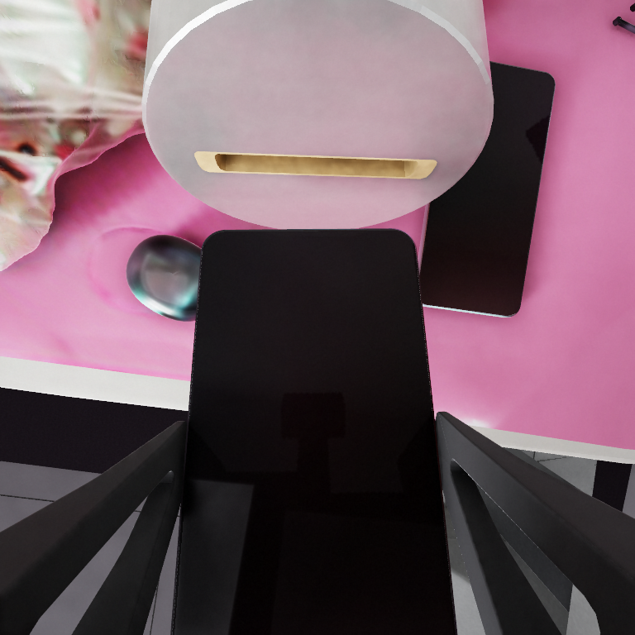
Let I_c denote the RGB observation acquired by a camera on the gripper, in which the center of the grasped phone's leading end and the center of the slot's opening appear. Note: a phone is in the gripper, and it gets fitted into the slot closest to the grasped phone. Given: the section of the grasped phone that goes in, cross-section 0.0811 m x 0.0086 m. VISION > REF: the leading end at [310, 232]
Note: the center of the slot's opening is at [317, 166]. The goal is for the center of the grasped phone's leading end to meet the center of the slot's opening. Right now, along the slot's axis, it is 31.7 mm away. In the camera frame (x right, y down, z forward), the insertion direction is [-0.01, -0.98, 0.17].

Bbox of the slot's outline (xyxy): [213, 153, 420, 177]
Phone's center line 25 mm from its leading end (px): [310, 292]
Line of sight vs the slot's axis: 55°
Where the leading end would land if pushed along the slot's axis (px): [309, 158]

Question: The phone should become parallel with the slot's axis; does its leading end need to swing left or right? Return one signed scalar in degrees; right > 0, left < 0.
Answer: 0

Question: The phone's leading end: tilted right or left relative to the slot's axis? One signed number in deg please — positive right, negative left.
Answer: 0

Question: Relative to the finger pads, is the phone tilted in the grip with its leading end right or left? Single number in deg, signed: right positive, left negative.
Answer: -1

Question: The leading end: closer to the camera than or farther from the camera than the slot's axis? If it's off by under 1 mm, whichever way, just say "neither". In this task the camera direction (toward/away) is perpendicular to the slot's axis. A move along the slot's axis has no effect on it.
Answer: Closer

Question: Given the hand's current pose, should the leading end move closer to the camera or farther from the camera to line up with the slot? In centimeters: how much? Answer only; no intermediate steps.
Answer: 0.50 cm farther

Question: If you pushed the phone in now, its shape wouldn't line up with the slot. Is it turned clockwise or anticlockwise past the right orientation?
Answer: It's turned anticlockwise past it.

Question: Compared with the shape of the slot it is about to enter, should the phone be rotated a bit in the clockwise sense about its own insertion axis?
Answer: Yes

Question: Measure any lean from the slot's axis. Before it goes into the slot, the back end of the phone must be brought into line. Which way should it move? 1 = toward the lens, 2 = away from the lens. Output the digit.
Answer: 2

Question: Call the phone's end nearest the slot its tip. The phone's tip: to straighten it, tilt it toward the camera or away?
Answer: Toward, by 5°.
